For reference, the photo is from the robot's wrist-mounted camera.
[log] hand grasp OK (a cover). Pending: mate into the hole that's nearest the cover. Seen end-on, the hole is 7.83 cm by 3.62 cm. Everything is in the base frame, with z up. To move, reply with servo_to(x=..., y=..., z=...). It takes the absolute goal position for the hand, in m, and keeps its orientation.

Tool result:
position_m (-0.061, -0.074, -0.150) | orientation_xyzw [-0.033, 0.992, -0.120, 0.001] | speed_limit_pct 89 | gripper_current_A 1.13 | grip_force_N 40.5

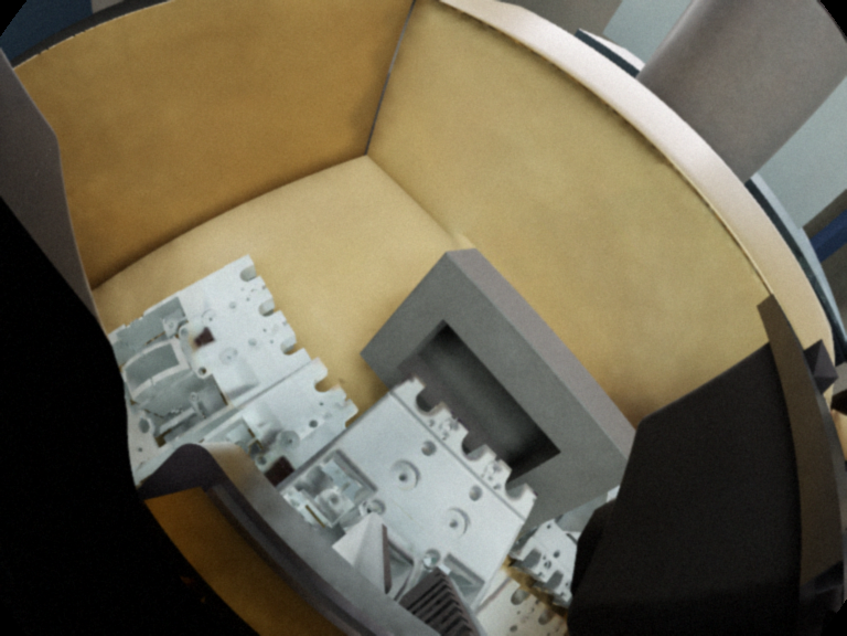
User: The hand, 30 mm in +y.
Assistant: servo_to(x=-0.061, y=-0.044, z=-0.150)
